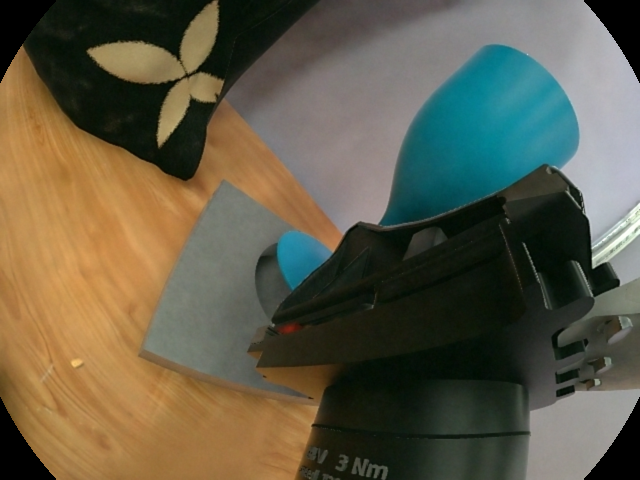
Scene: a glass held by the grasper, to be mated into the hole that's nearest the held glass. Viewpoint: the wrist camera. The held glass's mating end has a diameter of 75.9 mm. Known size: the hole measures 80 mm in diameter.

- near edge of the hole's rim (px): (263, 311)
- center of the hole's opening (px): (302, 290)
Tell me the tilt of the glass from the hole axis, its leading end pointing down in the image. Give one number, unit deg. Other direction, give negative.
+8
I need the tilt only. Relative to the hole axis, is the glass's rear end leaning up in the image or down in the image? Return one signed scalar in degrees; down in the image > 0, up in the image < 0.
-8
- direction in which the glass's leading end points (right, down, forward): [-0.69, 0.62, 0.37]
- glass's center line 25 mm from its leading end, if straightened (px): (354, 262)
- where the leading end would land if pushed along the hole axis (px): (296, 294)
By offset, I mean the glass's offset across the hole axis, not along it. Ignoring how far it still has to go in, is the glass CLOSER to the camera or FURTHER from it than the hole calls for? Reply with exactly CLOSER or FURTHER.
CLOSER
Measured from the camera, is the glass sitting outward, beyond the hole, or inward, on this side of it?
Inward
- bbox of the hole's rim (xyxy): [254, 241, 340, 345]
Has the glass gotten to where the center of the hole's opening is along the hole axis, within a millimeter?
no
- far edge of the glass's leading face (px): (344, 269)
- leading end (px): (324, 279)
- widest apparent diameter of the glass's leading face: 120 px
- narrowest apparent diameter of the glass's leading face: 57 px
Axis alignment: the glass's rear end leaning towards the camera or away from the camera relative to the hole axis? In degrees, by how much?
9 deg away
